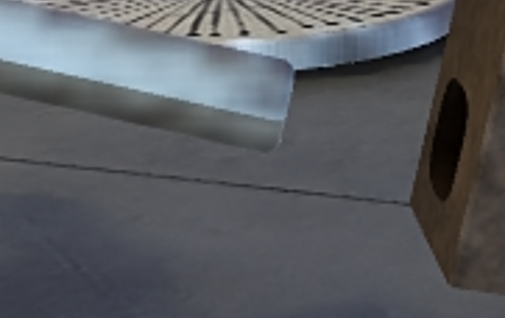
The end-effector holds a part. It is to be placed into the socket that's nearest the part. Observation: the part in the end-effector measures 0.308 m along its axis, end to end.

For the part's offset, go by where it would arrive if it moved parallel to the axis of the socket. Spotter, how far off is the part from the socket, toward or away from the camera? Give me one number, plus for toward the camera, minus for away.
-5 mm

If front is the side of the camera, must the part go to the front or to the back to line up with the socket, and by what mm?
To the front, 5 mm.

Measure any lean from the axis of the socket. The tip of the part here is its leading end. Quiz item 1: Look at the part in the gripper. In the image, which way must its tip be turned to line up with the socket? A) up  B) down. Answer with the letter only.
A

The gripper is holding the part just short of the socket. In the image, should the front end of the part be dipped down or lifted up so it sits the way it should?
up

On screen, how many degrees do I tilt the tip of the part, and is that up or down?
2.0°, up

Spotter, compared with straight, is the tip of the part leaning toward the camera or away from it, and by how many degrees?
Toward the camera, 7.5°

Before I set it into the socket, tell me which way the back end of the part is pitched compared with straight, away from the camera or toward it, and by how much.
Away from the camera by 7.5°

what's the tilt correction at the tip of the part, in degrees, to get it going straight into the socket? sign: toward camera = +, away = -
-7.5°
